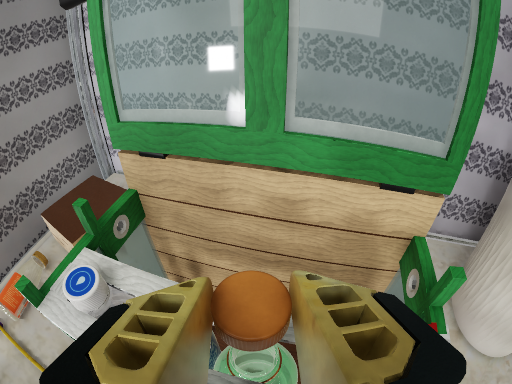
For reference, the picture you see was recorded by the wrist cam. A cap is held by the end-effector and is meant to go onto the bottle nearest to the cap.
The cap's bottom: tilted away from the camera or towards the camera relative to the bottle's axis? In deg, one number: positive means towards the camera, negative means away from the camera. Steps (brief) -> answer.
Bottom at (251, 316)
10 mm back along its center line: (251, 305)
If it were straight, that would be at (251, 304)
The difference has a component of 0.6 px towards the camera
At about 2.37 px/mm, that's 0.6 / 2.37 = 0.3 mm
Its tail end leans asin(0.3 / 10) = 2° that way, so its bottom points away from the camera
Final answer: -2
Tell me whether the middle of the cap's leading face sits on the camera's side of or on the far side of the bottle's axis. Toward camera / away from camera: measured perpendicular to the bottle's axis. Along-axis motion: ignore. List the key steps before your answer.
Bottom at (251, 316), bottle at (253, 352)
Gap along the axis ≈ 35.6 mm
Pushed straight on, it lands at (252, 344)
Its miss has a component of 8.3 px away from the camera
Scale that way ≈ 1.77 px/mm
Offset = 8.3 / 1.77 = 4.7 mm
Final answer: Far side
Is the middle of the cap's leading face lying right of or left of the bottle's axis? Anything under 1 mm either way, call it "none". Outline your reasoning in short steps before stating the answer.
Bottom at (251, 316), bottle at (253, 352)
Gap along the axis ≈ 35.6 mm
Pushed straight on, it lands at (252, 344)
Its miss has a component of 0.7 px left
Scale that way ≈ 1.99 px/mm
Offset = 0.7 / 1.99 = 0.4 mm
Final answer: none
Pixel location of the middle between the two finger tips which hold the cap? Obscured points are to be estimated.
(250, 285)
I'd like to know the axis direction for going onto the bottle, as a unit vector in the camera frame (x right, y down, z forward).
[0.00, 0.80, 0.60]
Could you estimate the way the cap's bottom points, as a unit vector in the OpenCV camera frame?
[0.00, 0.79, 0.62]
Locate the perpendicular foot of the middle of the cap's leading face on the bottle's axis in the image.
(252, 326)
